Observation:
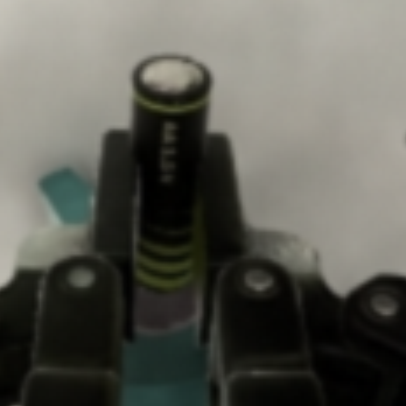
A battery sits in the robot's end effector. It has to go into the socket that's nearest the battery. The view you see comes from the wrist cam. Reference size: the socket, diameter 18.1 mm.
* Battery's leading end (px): (160, 273)
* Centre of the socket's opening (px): (163, 298)
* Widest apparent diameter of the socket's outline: 82 px
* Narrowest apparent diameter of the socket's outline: 58 px
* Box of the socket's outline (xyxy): [122, 270, 203, 329]
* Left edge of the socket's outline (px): (122, 308)
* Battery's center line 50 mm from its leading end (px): (171, 77)
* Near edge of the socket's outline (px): (170, 327)
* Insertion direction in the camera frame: [0.18, 0.87, 0.45]
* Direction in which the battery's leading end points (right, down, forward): [-0.04, 0.86, 0.50]
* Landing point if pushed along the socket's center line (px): (168, 307)

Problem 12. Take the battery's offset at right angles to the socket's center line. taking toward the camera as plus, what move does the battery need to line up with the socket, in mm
-3.1 mm

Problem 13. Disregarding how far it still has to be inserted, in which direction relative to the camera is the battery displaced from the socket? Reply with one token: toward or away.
toward

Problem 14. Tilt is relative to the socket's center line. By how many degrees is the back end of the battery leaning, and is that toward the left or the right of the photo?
12°, toward the right.

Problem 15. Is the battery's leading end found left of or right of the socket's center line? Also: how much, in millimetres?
Right, 0.8 mm

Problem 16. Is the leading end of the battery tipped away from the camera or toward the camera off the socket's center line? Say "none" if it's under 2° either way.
Away

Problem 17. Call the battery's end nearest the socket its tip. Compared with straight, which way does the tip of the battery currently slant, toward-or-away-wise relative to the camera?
Away from the camera
